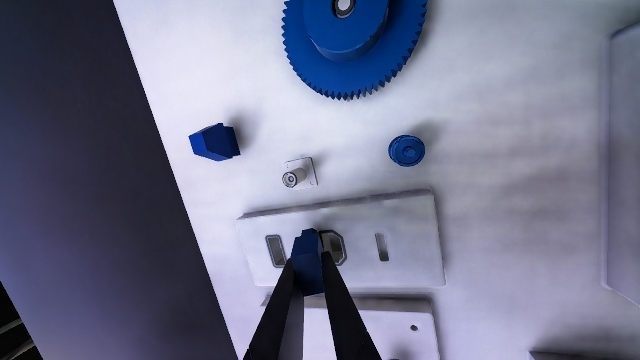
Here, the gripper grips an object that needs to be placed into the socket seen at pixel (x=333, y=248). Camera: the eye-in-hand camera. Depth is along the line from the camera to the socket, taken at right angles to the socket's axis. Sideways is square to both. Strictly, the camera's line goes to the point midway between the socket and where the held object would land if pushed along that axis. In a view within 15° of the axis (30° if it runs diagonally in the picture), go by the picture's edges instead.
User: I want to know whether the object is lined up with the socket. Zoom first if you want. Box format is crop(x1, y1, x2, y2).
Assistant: crop(280, 170, 380, 270)
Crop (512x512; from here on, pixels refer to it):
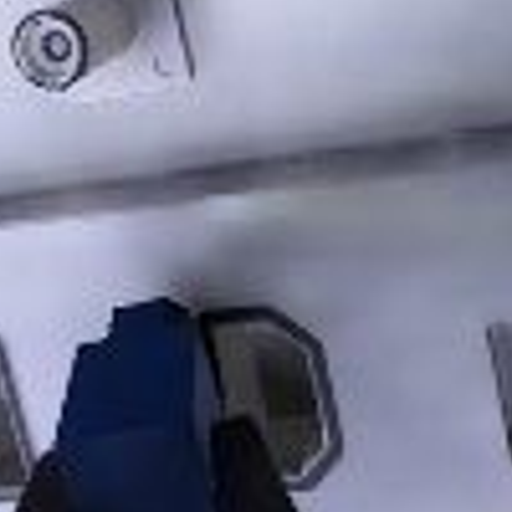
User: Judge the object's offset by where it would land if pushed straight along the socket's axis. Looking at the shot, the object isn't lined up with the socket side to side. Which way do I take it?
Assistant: Right
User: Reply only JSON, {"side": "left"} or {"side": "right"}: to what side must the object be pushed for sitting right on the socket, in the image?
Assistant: {"side": "right"}
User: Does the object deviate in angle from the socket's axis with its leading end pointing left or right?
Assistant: Left
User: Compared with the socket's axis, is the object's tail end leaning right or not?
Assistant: Yes
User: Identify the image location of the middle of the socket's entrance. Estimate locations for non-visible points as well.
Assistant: [271, 400]
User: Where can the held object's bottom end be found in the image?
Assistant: [167, 365]
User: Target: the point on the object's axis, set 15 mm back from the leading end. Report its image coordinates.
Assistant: [161, 452]
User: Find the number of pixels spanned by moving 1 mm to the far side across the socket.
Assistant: 7.7
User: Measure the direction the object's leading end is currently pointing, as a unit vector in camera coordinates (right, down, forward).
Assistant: [0.00, -0.24, 0.97]
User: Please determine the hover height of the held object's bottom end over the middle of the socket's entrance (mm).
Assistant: 2.9
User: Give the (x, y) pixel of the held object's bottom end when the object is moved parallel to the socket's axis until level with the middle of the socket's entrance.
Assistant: [175, 352]
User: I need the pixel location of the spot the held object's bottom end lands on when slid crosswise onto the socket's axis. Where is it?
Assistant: [265, 415]
